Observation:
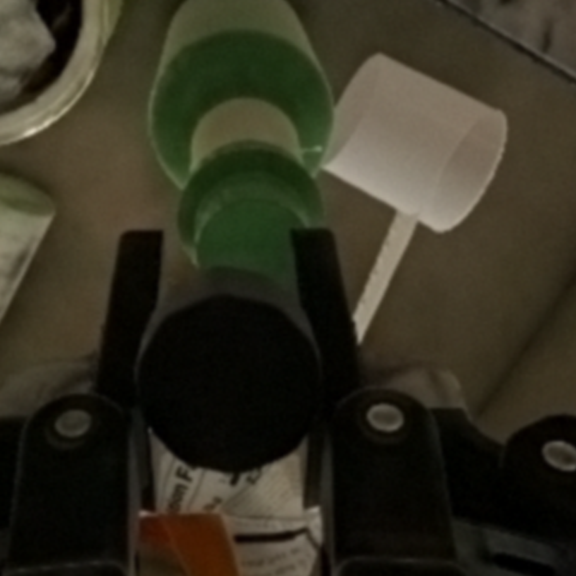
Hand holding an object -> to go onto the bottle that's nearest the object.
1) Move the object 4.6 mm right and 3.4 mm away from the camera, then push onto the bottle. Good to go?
No. Swing the object's rear end 10° away from the camera, pivoting on its leading end. Then make that move, and slide it straight on.
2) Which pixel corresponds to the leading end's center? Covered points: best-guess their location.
x=228, y=347
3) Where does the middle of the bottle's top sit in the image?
x=254, y=253
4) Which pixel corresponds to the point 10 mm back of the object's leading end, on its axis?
x=228, y=374
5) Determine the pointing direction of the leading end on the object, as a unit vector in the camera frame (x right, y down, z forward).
[-0.01, -0.13, 0.99]
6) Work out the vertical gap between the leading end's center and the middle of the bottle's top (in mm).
37.1 mm
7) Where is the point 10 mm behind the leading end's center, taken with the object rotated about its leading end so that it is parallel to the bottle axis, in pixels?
x=229, y=388
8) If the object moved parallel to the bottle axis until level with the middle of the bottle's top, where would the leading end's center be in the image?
x=226, y=237
